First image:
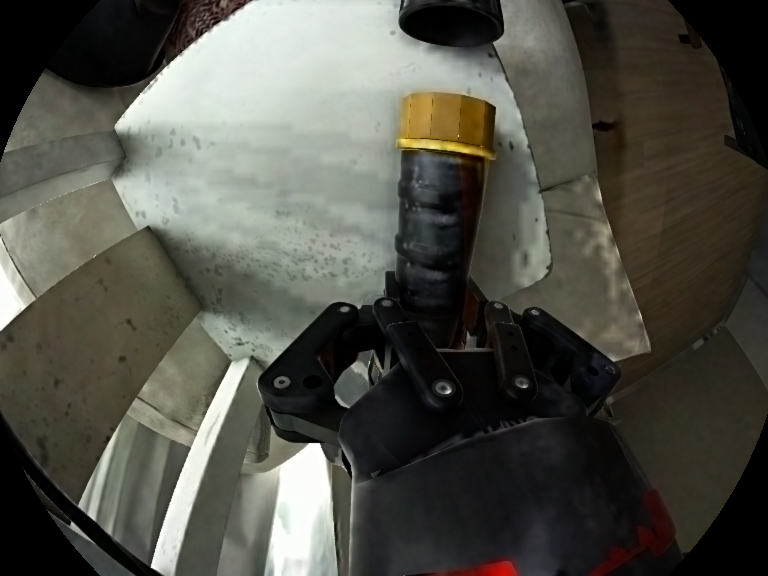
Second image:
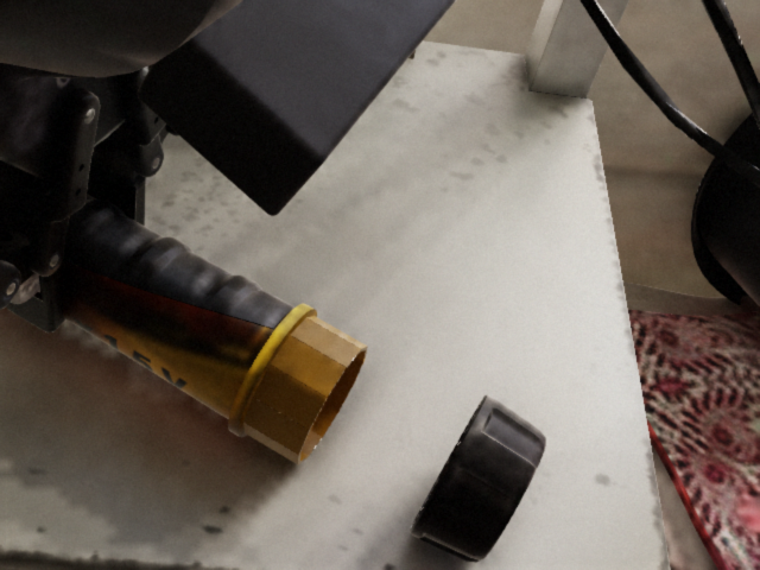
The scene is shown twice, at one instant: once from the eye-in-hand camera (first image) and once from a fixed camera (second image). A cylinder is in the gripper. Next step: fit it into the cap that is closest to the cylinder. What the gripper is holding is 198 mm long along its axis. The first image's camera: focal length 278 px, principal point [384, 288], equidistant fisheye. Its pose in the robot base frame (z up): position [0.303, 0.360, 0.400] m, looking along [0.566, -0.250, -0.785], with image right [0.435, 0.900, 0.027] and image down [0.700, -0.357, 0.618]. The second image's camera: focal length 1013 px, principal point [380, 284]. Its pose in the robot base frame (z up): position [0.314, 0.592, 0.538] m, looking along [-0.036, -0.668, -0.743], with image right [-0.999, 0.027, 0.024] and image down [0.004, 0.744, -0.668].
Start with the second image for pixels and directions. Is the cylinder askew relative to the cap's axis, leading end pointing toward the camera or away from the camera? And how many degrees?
toward, 1°

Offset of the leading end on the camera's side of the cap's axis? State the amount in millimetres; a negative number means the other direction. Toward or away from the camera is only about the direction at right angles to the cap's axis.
-2.0

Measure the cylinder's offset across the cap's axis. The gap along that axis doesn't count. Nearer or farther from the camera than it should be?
farther

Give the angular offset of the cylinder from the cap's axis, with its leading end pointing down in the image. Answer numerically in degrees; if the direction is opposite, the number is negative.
0

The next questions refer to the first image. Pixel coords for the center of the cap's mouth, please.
[451, 28]

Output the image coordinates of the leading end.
[449, 103]

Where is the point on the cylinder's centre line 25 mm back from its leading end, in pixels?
[446, 150]

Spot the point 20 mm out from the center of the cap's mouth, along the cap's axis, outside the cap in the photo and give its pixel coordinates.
[450, 61]

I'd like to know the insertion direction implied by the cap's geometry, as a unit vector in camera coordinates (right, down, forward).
[0.04, -0.90, -0.44]

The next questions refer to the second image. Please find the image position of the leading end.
[333, 405]

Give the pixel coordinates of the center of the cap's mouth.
[447, 462]

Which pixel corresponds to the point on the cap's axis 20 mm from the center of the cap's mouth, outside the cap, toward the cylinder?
[395, 431]

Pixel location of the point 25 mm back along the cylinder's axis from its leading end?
[270, 368]

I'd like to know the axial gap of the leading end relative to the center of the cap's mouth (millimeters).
42.7 mm

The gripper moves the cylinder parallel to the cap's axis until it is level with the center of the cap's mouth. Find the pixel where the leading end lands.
[443, 468]

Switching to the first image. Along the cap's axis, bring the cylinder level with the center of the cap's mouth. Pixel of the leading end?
[451, 30]
